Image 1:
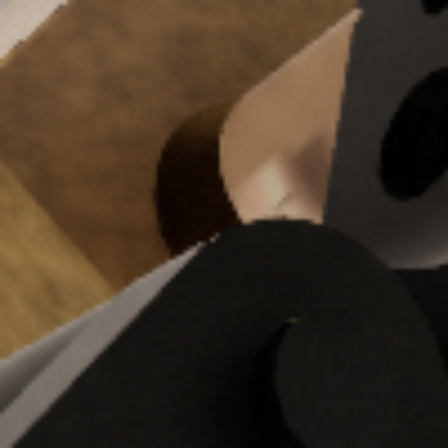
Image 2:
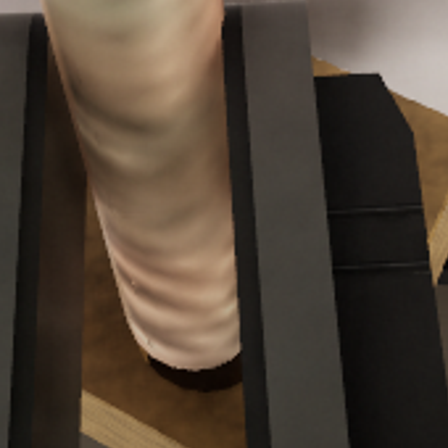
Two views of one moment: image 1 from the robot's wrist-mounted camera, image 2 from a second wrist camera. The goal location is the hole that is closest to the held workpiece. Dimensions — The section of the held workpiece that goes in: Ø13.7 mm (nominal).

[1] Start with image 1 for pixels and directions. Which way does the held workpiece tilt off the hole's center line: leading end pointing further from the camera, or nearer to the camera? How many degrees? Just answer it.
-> nearer, 6.4 degrees

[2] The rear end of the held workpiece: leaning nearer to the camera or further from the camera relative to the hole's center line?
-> further

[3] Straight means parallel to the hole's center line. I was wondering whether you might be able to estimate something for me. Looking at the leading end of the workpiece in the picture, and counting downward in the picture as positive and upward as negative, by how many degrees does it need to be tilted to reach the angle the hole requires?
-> -7.0°

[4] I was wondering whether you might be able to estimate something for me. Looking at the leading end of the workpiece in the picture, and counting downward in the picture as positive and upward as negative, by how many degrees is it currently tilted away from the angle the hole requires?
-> +7.0°

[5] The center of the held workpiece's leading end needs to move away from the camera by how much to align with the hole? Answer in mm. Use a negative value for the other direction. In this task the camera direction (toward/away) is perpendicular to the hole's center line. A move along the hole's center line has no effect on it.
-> 0.9

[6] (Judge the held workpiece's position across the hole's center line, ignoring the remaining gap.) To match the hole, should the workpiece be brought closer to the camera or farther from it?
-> Farther
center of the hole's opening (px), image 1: [246, 206]
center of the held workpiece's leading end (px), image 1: [296, 182]
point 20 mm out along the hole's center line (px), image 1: [431, 111]
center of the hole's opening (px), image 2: [204, 315]
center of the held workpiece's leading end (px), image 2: [194, 305]
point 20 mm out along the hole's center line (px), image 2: [188, 259]
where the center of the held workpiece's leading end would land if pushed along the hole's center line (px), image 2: [199, 322]
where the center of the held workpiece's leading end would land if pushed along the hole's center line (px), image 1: [238, 212]

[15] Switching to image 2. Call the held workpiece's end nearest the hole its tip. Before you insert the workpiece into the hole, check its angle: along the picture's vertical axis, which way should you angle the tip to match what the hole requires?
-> Up

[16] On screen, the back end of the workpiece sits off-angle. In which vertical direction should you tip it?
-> Down
